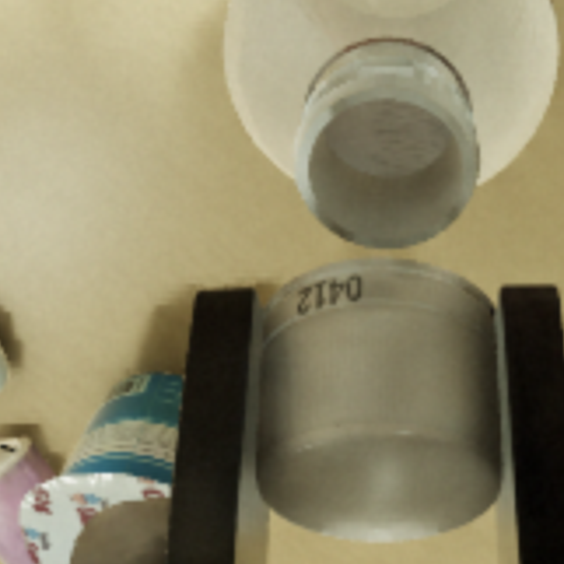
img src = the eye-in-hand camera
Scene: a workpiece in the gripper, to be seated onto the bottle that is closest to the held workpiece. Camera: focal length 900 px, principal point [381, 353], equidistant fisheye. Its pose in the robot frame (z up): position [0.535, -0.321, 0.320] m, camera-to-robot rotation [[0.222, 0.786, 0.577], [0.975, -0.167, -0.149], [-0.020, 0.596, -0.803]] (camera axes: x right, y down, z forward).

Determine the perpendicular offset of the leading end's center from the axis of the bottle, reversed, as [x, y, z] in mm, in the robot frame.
[-15.1, 3.9, 0.0]
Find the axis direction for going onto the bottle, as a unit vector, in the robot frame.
[0.00, 0.00, -1.00]
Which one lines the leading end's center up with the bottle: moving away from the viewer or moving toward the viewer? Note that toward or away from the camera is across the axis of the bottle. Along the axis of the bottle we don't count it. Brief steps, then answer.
Leading end at [380, 336], bottle at [386, 172]
Gap along the axis ≈ 17.5 mm
Pushed straight on, it lands at [382, 267]
Its miss has a component of 95.7 px away from the viewer
Scale that way ≈ 6.12 px/mm
Offset = 95.7 / 6.12 = 15.6 mm
Final answer: Toward
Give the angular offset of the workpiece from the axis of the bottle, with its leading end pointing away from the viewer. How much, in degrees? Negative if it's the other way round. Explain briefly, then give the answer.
If it were straight, the workpiece would be seen about 35° from end-on
It's seen about 54° from end-on
Its tail end leans 54 - 35 = 19° away from the viewer, so its leading end points toward the viewer
Final answer: -19
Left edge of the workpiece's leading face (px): [257, 334]
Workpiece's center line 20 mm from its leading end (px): [379, 471]
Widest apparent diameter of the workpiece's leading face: 245 px
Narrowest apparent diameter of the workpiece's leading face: 146 px
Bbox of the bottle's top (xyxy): [296, 88, 475, 249]
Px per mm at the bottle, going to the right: 7.2
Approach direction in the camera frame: [0.02, -0.60, 0.80]
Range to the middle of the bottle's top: 12.6 cm
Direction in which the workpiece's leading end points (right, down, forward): [0.00, -0.82, 0.57]
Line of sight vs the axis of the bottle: 25 degrees
